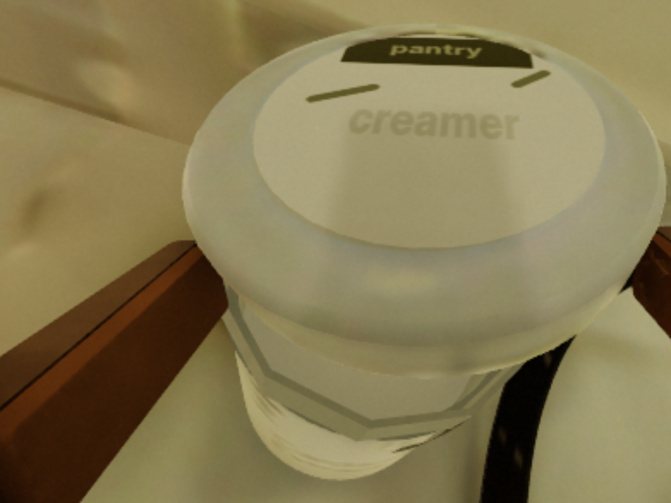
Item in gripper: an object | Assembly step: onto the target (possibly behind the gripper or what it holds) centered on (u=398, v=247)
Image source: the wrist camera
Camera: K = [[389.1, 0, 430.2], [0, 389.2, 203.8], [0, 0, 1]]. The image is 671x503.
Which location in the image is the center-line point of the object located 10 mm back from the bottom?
(427, 141)

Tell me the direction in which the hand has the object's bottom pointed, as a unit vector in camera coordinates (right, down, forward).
[0.01, 0.67, 0.75]

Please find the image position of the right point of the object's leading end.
(638, 227)

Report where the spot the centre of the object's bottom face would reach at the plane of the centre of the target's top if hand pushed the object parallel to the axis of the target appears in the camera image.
(401, 229)

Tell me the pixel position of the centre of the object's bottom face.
(428, 176)

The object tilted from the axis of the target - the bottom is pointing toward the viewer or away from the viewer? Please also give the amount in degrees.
Away, 7°

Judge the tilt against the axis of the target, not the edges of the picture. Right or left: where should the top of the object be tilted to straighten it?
right

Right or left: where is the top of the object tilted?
left

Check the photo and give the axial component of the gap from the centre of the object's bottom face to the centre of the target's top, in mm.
20.7 mm

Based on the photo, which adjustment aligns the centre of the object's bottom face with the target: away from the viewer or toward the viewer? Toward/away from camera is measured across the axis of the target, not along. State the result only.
Toward
